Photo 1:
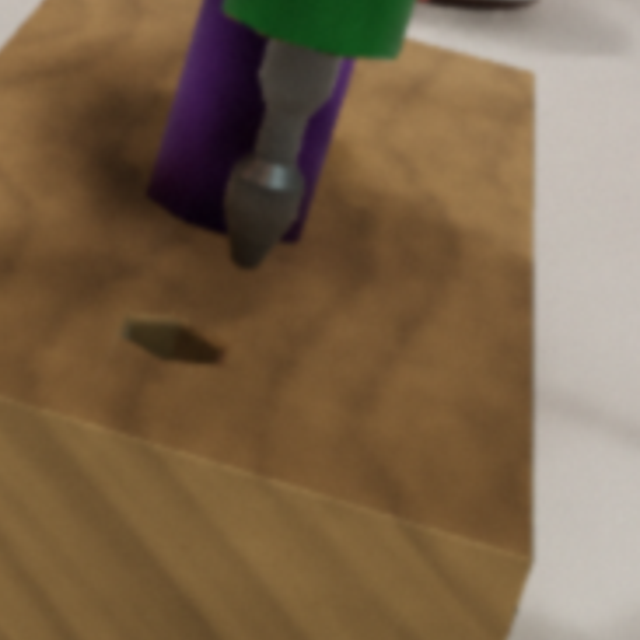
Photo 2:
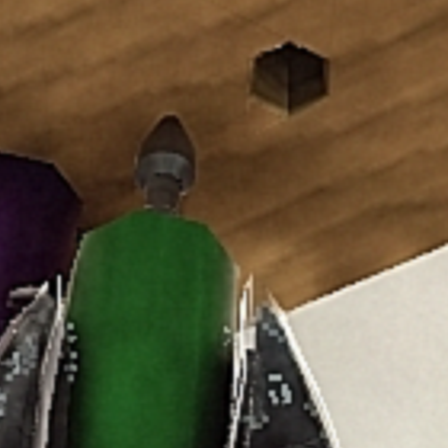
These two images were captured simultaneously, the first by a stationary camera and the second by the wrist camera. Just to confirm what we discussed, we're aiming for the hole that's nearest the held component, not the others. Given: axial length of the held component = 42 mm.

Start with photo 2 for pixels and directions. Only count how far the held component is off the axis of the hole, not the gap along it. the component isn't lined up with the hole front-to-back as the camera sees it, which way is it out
back, away from the camera
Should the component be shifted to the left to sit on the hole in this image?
No
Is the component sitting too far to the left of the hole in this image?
Yes
